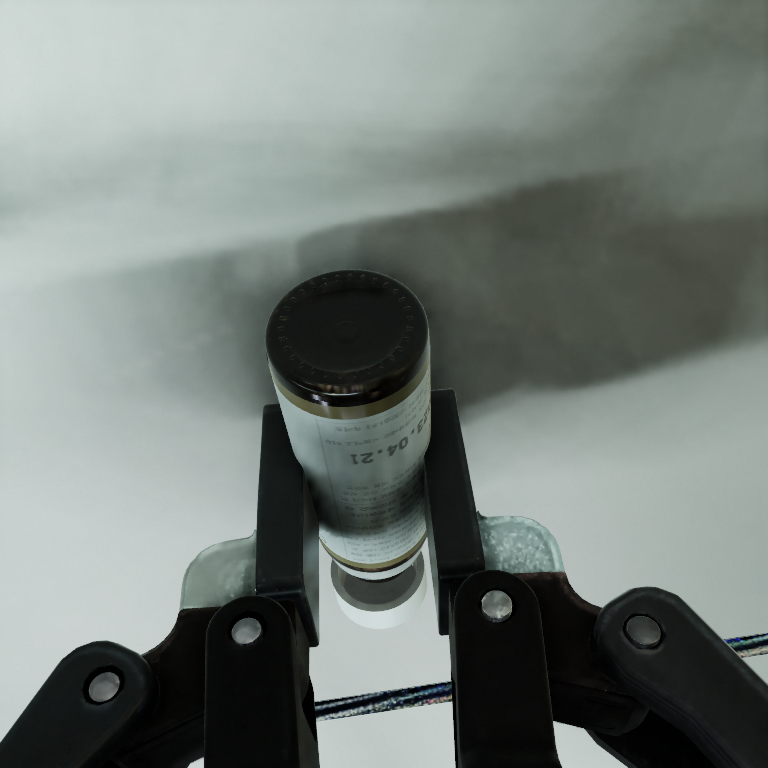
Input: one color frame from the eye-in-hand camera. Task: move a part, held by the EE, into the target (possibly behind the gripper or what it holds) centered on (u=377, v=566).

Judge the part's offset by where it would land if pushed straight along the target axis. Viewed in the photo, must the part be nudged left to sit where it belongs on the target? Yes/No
Yes
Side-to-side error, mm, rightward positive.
0.9 mm
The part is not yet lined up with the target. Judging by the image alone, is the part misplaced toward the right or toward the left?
Toward the right
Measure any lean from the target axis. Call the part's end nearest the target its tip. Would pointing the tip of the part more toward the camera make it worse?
No
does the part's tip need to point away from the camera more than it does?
no
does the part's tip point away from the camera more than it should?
yes
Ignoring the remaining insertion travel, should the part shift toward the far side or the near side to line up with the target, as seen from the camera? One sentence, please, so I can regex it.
It should shift toward the near side.
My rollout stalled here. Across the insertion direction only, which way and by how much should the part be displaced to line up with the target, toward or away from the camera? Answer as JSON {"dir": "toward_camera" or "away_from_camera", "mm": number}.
{"dir": "toward_camera", "mm": 1.5}
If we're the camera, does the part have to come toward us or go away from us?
toward us
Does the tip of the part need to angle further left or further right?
Further right
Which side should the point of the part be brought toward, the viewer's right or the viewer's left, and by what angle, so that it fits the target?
The viewer's right, 2°
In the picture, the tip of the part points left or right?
left
